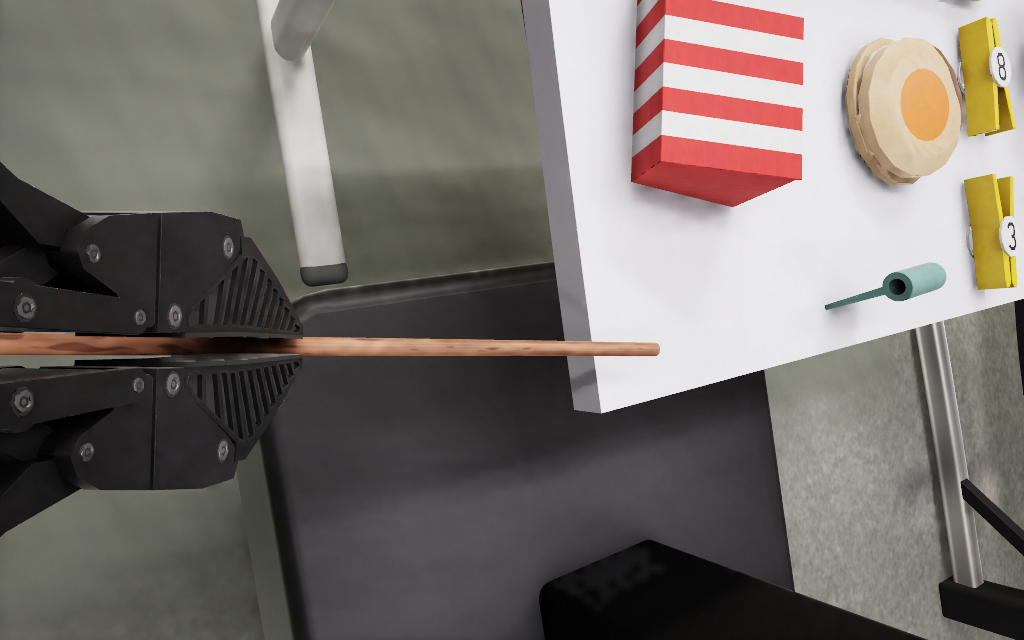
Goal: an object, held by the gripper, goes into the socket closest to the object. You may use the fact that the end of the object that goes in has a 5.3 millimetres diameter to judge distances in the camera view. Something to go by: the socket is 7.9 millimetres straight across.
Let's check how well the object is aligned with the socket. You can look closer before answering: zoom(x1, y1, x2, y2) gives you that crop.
zoom(550, 130, 980, 560)
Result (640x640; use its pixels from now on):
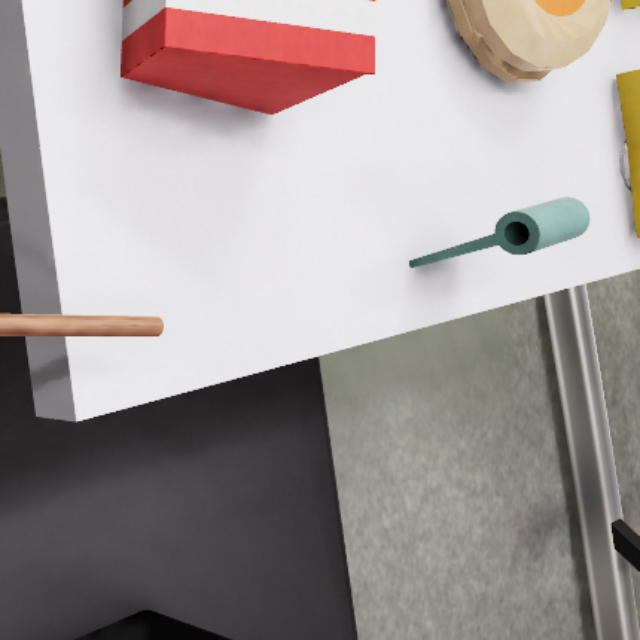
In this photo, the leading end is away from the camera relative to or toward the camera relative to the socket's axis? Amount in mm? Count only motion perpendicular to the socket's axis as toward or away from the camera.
away, 4.3 mm
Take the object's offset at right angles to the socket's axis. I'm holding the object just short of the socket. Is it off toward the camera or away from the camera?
It's off away from the camera.
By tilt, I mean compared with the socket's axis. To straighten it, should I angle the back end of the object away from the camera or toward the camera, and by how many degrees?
Toward the camera, 12 degrees
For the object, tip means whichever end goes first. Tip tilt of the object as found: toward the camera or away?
As found, the tip is tilted 12° toward the camera.
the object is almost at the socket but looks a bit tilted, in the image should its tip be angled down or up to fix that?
its tip should be angled up.
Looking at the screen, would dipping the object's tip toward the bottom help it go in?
No
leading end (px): [160, 326]
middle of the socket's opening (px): [516, 233]
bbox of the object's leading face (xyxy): [155, 316, 165, 336]
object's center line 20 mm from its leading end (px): [87, 325]
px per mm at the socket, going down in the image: 3.1
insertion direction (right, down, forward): [0.84, -0.19, 0.50]
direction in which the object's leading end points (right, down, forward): [0.96, 0.02, 0.27]
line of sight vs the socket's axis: 29°
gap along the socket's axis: 155.0 mm
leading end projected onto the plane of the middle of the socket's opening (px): [499, 225]
